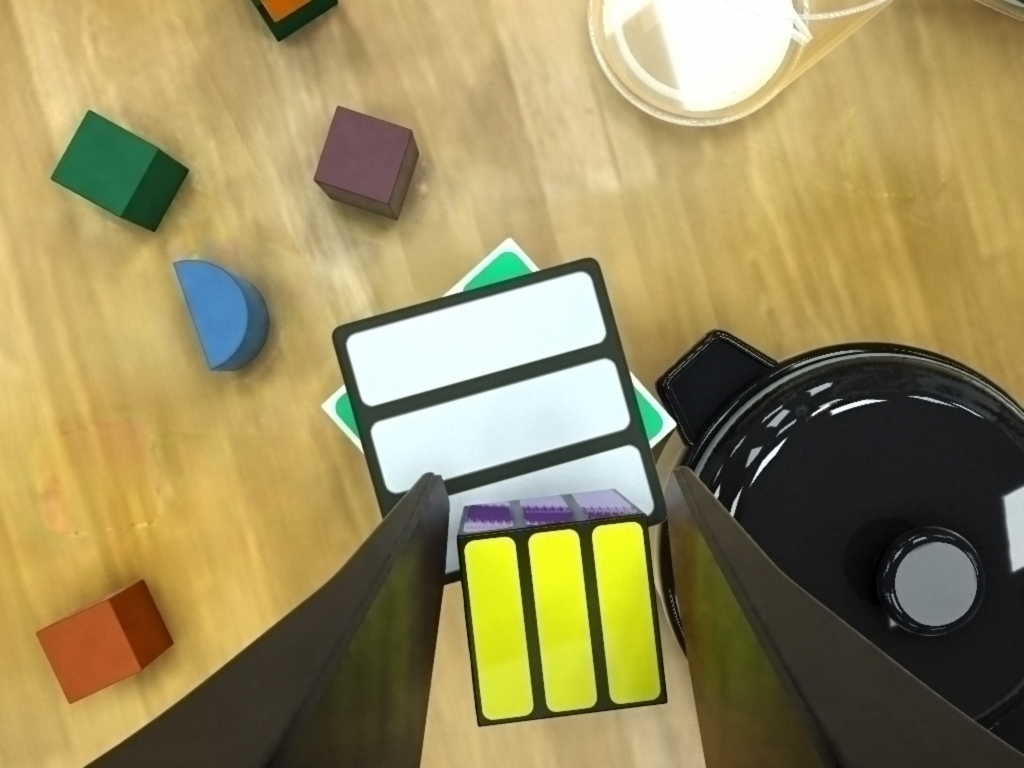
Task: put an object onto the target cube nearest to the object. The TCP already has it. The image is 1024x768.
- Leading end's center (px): (548, 573)
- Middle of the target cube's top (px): (501, 425)
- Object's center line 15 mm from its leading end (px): (554, 595)
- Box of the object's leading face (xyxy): [462, 487, 633, 659]
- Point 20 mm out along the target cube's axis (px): (502, 432)
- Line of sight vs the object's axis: 14 degrees
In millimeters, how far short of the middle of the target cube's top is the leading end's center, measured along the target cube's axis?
Can't tell exactly from nearly end-on: probably 0 to 11 mm. A side view would help.
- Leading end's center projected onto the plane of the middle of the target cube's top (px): (544, 561)
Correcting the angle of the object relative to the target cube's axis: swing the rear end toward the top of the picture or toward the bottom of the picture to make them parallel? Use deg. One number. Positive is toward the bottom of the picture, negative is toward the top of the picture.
0
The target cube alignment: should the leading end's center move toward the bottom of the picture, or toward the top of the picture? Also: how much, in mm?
Up, 26.9 mm
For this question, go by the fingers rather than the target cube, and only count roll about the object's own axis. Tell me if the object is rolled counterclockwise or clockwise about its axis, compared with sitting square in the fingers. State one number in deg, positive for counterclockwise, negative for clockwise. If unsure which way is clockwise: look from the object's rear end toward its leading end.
+5
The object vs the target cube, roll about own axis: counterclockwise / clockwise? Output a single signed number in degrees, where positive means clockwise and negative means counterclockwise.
+9
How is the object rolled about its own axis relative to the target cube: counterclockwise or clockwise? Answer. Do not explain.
Clockwise
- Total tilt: 0 degrees
